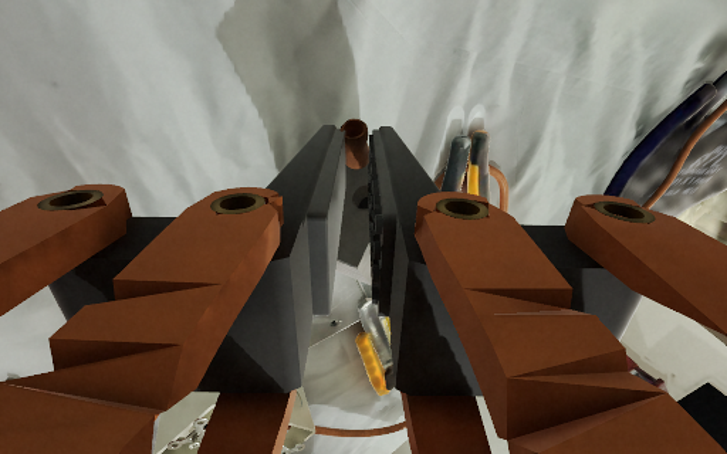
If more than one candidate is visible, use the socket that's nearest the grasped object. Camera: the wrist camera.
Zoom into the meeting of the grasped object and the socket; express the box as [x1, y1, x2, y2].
[280, 120, 430, 270]
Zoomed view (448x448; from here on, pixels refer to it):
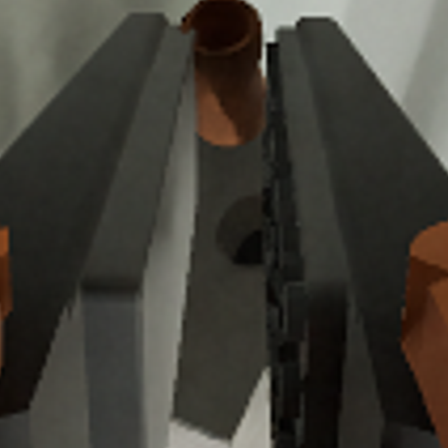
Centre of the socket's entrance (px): (257, 229)
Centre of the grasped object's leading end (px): (234, 119)
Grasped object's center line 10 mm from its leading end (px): (226, 68)
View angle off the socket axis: 28°
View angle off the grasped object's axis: 33°
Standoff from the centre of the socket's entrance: 22 mm
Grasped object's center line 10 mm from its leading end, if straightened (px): (215, 69)
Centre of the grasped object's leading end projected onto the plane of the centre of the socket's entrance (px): (265, 206)

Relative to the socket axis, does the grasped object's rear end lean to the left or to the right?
Right

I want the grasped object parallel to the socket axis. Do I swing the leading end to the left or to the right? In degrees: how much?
7° right

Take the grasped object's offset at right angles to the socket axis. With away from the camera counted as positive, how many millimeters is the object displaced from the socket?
3 mm

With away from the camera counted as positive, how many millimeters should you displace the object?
-3 mm

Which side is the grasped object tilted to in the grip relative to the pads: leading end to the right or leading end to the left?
Right
